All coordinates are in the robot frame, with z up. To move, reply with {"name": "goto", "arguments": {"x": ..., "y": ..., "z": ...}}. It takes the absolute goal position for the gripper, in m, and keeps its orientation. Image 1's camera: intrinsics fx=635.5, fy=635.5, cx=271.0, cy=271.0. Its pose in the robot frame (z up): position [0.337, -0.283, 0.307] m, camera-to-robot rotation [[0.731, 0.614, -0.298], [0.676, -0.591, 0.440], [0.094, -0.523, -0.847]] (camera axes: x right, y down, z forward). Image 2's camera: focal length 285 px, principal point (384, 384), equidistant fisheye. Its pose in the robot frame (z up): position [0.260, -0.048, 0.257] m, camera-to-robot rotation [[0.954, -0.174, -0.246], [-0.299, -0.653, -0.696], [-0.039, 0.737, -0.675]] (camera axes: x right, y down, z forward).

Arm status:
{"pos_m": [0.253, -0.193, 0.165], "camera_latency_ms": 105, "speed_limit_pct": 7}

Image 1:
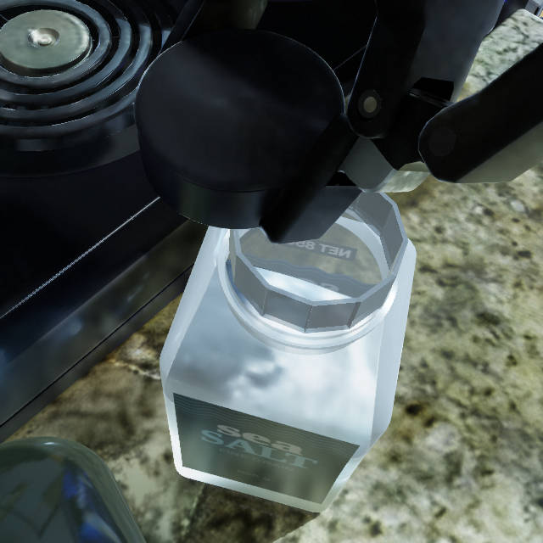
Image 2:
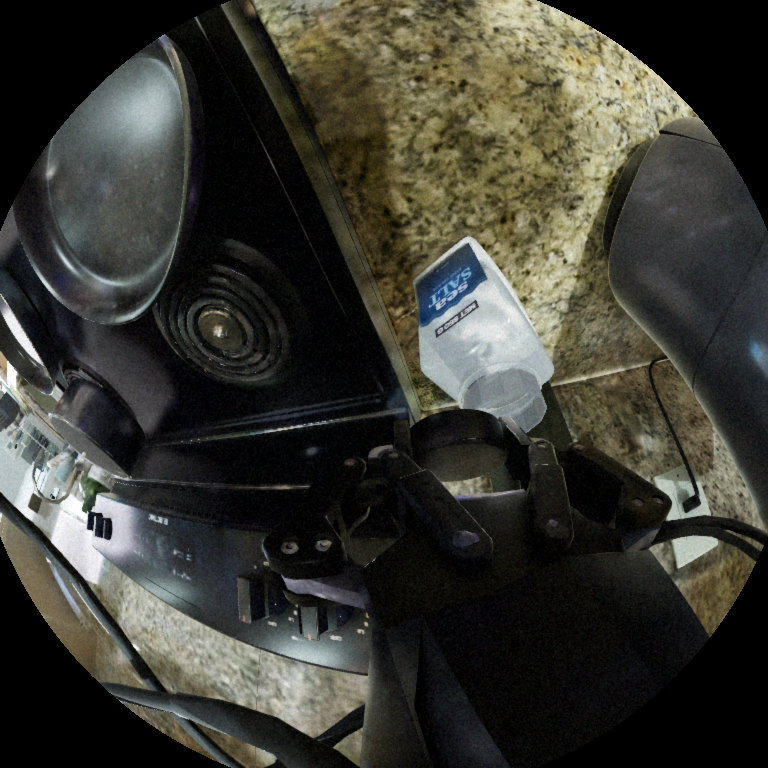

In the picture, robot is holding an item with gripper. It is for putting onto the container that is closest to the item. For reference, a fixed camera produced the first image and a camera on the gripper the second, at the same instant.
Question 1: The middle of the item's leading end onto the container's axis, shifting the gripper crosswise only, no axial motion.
{"name": "goto", "arguments": {"x": 0.285, "y": -0.194, "z": 0.165}}
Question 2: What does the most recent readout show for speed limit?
7%
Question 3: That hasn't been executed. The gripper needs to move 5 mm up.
{"name": "goto", "arguments": {"x": 0.253, "y": -0.193, "z": 0.170}}
